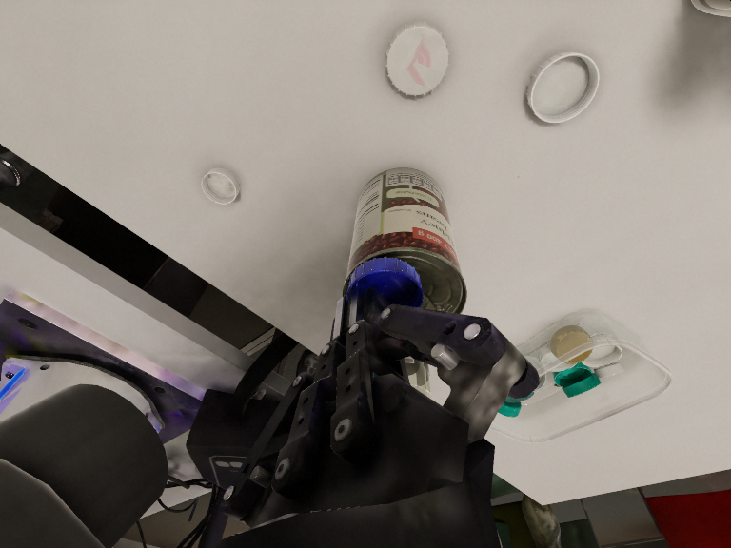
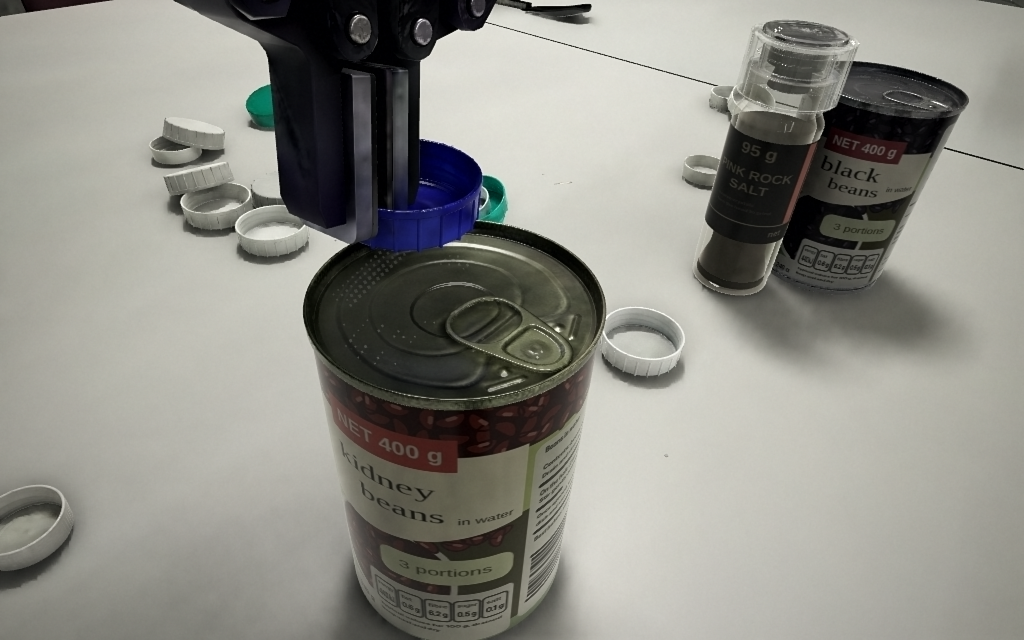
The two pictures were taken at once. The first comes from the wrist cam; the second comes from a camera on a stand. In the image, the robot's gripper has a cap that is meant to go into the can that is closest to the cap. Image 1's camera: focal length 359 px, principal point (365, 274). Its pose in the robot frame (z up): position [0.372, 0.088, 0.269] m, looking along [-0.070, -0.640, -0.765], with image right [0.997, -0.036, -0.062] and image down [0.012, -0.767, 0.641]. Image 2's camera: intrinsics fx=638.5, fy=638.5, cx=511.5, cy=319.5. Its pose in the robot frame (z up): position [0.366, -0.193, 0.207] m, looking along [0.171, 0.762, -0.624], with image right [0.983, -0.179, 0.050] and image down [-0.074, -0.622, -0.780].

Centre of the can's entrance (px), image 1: (403, 299)
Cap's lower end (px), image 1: (384, 283)
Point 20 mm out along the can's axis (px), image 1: (404, 324)
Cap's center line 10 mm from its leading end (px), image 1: (384, 296)
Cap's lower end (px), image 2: (404, 211)
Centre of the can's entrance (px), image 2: (457, 293)
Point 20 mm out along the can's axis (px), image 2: (457, 223)
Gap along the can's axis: 11 mm
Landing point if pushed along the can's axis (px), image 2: (407, 247)
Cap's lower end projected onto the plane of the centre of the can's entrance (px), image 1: (385, 270)
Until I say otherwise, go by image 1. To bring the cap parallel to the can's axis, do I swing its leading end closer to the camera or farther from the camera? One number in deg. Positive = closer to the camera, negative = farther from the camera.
-2
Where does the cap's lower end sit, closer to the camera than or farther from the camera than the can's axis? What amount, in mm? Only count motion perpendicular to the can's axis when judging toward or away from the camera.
Closer, 23 mm
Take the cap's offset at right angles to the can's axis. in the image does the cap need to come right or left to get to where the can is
right
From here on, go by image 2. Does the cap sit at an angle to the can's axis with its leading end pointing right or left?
Left
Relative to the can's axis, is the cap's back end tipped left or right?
Right
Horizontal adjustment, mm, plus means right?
13 mm
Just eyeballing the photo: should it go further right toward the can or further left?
It should go further right.
